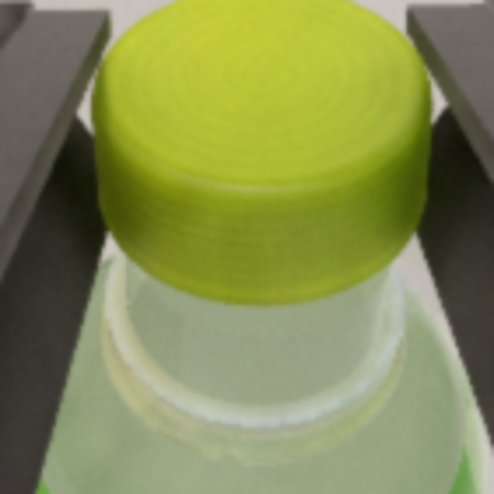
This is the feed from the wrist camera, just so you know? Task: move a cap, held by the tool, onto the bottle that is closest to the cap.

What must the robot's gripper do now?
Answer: Tilt the cap's top 4 degrees right and 6 degrees toward the camera, pivoting on its leading end. Move the cap 2.7 mm toward the camera. Then guide it straight on.
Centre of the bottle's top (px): (260,223)
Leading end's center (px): (261,182)
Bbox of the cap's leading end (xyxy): [98, 80, 426, 306]
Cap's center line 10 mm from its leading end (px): (260,100)
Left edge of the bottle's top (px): (124,211)
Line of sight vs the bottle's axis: 39 degrees
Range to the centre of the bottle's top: 11.5 cm
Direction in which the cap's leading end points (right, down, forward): [0.04, 0.74, 0.67]
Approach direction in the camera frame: [-0.02, 0.67, 0.74]
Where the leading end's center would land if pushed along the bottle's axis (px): (259,201)
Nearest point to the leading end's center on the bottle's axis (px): (262,204)
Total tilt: 7 degrees
